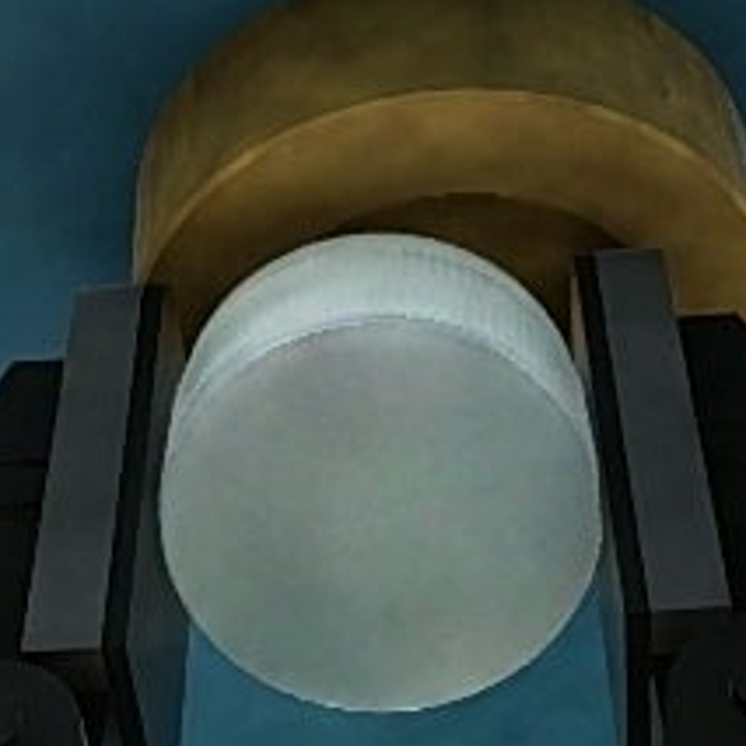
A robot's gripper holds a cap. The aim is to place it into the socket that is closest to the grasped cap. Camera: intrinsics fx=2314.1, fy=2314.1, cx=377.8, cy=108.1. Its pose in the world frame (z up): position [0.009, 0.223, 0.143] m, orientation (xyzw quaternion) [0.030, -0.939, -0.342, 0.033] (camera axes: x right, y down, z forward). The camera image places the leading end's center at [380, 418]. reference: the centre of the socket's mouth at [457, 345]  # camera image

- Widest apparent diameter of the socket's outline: 412 px
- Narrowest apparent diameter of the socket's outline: 286 px
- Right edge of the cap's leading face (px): [580, 404]
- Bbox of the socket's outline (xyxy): [251, 193, 662, 481]
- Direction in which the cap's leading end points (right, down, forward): [0.00, -0.32, 0.95]
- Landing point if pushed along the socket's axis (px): [376, 347]

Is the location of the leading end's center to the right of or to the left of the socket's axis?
Left

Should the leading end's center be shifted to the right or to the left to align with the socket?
Right

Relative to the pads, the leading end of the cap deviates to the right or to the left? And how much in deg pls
Left, 1°

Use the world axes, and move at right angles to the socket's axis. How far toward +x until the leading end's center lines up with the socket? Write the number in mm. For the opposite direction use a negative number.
-6.4

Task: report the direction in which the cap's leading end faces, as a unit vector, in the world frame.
[-0.07, 0.36, -0.93]

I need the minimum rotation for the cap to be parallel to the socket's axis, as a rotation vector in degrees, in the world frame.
[-21, -4, 0]

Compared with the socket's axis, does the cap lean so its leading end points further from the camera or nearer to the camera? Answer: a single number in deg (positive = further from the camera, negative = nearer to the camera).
22

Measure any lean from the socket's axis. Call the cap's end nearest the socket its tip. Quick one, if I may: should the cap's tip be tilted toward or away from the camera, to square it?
Toward

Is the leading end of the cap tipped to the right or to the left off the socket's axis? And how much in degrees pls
Right, 1°

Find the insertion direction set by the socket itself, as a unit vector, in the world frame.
[0.00, 0.00, -1.00]
